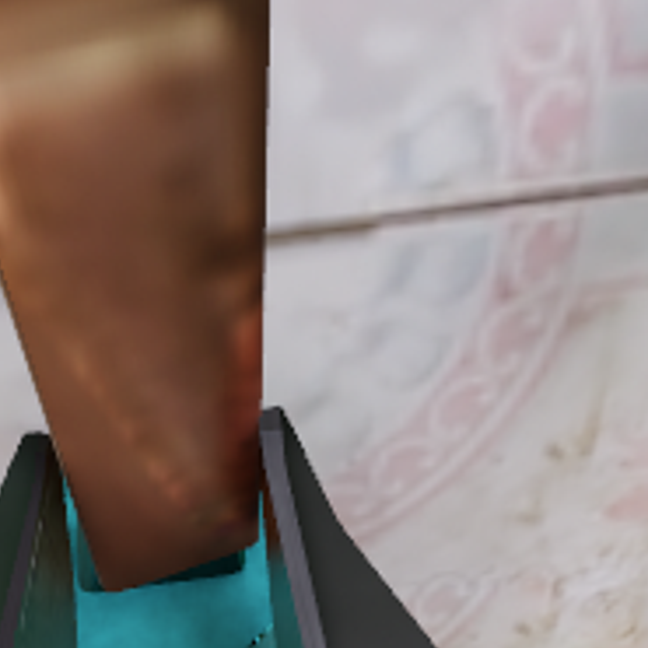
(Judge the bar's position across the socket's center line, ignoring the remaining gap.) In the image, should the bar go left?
Yes
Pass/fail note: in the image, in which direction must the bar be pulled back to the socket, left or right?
Left
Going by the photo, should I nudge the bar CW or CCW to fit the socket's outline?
Nudge it 12° CW.
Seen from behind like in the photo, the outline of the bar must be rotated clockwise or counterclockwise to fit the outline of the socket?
clockwise
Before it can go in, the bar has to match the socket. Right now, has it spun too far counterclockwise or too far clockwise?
counterclockwise
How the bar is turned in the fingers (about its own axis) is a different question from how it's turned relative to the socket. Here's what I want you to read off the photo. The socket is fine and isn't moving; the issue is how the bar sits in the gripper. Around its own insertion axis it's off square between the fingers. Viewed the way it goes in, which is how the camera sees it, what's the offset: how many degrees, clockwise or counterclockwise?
15 degrees counterclockwise
